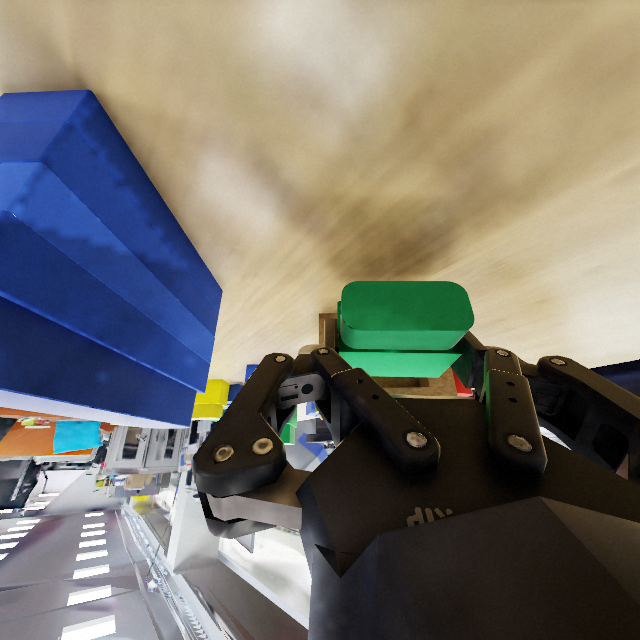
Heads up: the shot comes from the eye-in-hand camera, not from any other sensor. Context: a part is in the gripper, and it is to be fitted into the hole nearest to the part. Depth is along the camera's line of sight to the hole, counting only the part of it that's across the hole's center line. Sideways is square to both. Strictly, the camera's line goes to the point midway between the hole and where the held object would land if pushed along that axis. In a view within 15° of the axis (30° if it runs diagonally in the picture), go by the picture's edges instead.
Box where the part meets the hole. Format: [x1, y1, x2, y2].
[310, 270, 500, 460]
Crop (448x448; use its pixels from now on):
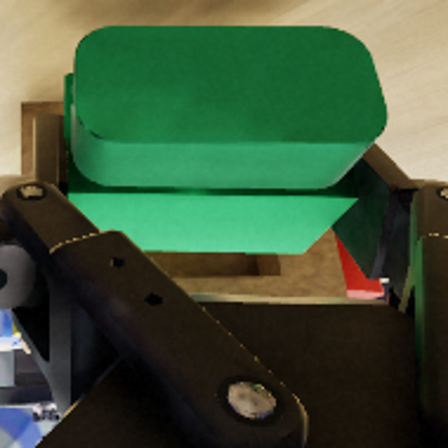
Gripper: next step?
Swing the part's back end 4° nearer to the camera, pivoting on its leading end. Shift the part 3 mm to the right and 5 mm further from the camera. Then push it straight in.
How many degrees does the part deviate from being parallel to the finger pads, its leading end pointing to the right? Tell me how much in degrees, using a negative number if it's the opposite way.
0
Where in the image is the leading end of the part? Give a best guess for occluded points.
[177, 196]
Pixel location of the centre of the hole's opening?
[173, 227]
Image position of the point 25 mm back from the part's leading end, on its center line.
[194, 156]
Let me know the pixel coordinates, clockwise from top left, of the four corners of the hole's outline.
[73, 182], [264, 178], [281, 276], [76, 279]
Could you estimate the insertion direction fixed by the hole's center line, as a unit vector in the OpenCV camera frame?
[0.06, 0.44, 0.90]
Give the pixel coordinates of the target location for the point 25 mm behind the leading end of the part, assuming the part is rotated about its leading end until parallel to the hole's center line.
[192, 162]
